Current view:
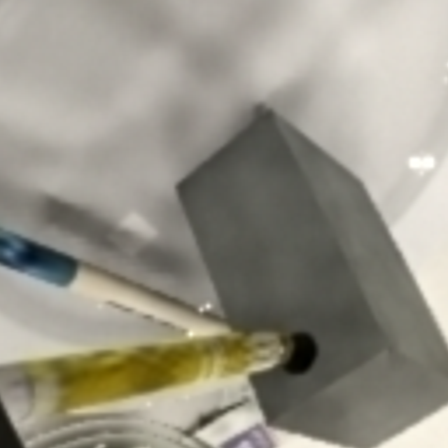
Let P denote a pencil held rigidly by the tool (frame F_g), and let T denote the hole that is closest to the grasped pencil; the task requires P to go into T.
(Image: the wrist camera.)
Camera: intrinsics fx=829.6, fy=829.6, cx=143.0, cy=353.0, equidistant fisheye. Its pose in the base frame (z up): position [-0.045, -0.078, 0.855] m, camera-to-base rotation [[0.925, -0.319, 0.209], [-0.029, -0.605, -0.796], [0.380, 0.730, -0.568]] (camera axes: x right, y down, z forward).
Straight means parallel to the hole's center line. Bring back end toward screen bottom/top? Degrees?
Toward screen top, 14°
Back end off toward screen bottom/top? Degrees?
Toward screen bottom, 14°
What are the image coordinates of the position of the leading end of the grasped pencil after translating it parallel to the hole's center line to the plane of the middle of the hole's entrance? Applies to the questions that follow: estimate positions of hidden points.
(299, 354)
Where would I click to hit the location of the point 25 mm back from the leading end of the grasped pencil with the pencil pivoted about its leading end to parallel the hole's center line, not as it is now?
(198, 312)
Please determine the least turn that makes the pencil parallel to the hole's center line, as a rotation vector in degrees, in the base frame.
[-13, -12, -6]
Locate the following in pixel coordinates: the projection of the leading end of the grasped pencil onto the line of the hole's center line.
(277, 344)
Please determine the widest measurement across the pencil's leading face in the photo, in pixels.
36
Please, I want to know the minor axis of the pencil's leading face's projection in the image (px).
32
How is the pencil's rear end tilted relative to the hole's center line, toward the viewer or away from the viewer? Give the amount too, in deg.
13° toward
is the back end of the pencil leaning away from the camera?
no
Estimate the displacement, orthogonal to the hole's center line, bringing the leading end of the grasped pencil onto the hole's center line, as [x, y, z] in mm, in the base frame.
[-0.1, 0.0, -0.3]
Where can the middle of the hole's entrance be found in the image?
(298, 353)
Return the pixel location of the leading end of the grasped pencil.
(278, 345)
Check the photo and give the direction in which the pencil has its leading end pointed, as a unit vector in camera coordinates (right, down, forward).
[0.57, -0.08, 0.82]
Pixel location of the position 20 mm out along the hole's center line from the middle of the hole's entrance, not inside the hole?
(240, 329)
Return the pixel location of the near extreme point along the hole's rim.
(315, 360)
